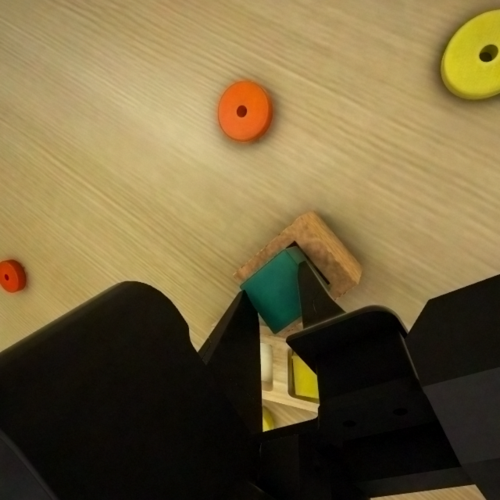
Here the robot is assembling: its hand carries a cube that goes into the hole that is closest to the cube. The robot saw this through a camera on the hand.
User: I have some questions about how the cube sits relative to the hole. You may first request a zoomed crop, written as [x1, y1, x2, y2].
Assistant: [210, 220, 360, 370]
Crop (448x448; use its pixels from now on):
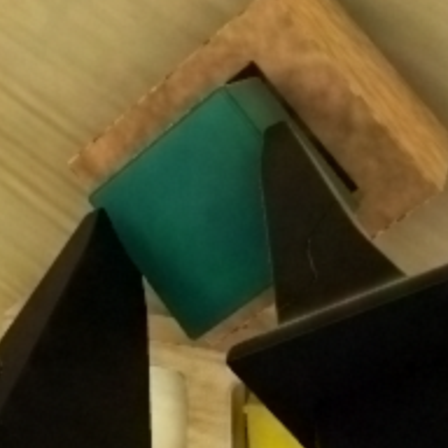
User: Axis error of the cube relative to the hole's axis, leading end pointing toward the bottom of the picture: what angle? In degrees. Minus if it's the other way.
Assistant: +7
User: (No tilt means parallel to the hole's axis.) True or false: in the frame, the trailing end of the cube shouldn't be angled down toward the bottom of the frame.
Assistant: False
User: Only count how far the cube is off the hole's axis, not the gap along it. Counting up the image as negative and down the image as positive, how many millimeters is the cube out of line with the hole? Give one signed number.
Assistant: +1.3 mm
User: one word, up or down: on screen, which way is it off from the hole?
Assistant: down
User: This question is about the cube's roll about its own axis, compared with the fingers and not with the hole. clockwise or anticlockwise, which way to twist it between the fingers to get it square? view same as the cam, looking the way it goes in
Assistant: clockwise
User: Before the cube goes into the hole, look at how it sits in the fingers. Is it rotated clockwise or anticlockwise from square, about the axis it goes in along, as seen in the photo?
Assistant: It's rotated anticlockwise from square.
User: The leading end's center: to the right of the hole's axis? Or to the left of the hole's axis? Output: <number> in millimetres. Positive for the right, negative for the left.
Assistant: +1.6
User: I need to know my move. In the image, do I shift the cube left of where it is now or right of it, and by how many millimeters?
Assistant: Left of it, 1.6 mm
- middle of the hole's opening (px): [239, 179]
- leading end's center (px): [243, 190]
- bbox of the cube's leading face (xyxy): [134, 74, 364, 304]
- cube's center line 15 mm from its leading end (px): [221, 205]
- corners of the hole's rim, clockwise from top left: [125, 163], [251, 58], [366, 197], [229, 292]
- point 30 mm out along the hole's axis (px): [190, 229]
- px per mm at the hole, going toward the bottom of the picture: 4.8
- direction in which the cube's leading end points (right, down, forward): [0.39, -0.08, 0.92]
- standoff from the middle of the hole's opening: 2.8 mm
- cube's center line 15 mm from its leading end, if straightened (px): [221, 215]
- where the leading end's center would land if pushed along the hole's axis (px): [247, 186]
